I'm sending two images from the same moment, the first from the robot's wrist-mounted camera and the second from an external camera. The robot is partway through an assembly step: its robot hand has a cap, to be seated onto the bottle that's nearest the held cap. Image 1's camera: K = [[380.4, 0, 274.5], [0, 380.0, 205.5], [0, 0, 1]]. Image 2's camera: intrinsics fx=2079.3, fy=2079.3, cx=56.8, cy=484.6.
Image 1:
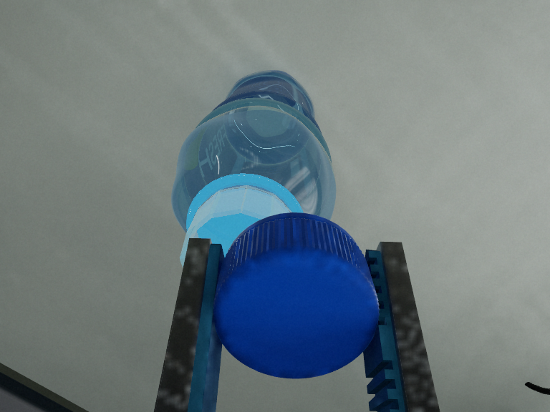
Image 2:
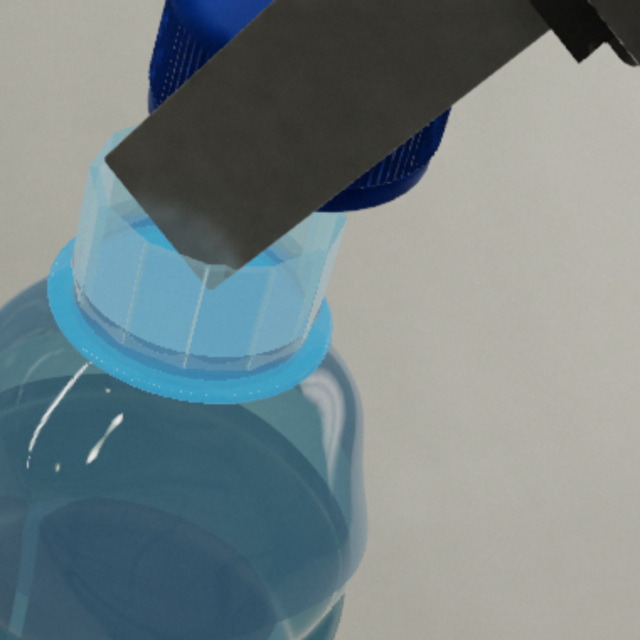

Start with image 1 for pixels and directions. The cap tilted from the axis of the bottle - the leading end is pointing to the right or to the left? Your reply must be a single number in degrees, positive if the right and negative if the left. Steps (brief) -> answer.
Leading end at [293, 273]
20 mm back along its center line: [295, 322]
If it were straight, that would be at [294, 321]
The difference has a component of 0.9 px to the right
At about 4.11 px/mm, that's 0.9 / 4.11 = 0.2 mm
Its rear end leans asin(0.2 / 20) = 1° that way, so its leading end points to the left
=> -1

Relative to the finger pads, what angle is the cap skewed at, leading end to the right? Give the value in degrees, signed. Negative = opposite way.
0

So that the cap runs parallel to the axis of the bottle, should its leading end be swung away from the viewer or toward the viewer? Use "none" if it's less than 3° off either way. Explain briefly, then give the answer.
Leading end at [293, 273]
20 mm back along its center line: [295, 322]
If it were straight, that would be at [294, 321]
The difference has a component of 0.2 px away from the viewer
At about 3.17 px/mm, that's 0.2 / 3.17 = 0.1 mm
Its rear end leans asin(0.1 / 20) = 0° that way
=> none
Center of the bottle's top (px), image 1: [239, 262]
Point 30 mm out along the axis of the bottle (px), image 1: [224, 337]
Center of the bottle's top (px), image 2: [218, 191]
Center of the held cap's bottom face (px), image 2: [288, 126]
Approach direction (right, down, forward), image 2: [-0.14, 0.71, 0.69]
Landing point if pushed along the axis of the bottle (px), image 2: [283, 146]
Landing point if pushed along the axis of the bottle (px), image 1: [293, 266]
